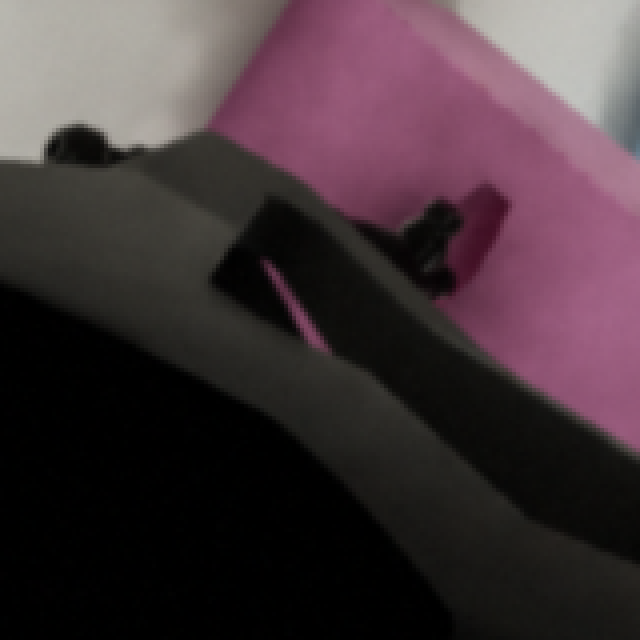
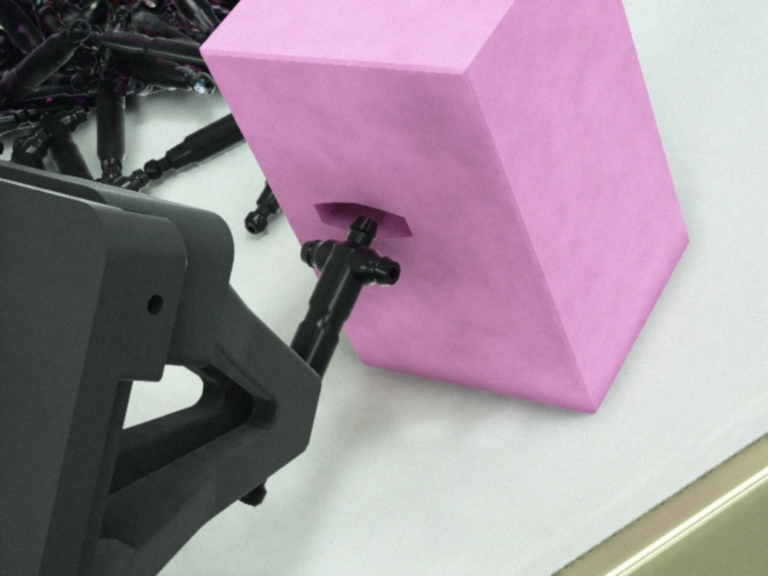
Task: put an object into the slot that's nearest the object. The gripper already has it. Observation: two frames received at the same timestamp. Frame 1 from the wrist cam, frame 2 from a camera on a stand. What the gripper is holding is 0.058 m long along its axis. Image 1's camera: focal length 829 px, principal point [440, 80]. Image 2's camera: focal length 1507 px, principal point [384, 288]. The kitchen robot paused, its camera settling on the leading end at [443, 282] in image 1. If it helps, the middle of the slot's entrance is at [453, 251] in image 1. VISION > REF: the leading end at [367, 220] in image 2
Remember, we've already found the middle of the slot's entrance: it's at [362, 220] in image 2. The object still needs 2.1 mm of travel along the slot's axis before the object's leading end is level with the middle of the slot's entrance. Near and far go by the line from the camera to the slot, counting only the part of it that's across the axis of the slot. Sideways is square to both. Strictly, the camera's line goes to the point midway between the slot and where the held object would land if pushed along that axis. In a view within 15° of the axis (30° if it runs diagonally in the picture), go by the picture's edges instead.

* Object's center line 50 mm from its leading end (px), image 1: [130, 174]
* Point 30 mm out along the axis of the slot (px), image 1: [335, 267]
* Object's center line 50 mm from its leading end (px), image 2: [262, 463]
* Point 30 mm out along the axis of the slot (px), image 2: [282, 332]
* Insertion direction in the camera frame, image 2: [0.48, -0.71, 0.51]
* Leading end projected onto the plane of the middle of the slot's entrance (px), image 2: [372, 213]
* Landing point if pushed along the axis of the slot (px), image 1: [450, 281]
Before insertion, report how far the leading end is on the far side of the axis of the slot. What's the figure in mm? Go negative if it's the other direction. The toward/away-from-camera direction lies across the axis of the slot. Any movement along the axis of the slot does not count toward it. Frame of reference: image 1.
1.2
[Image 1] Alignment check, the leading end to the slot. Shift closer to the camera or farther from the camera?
Closer
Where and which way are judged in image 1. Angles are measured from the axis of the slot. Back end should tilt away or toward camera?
toward
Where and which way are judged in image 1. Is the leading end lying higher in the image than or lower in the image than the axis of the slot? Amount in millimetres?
Lower, 4.0 mm
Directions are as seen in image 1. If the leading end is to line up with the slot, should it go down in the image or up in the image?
Up
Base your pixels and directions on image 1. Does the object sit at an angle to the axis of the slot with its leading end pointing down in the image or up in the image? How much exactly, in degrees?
Down, 19 degrees
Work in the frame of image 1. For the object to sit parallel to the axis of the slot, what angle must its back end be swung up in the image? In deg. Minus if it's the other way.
-19
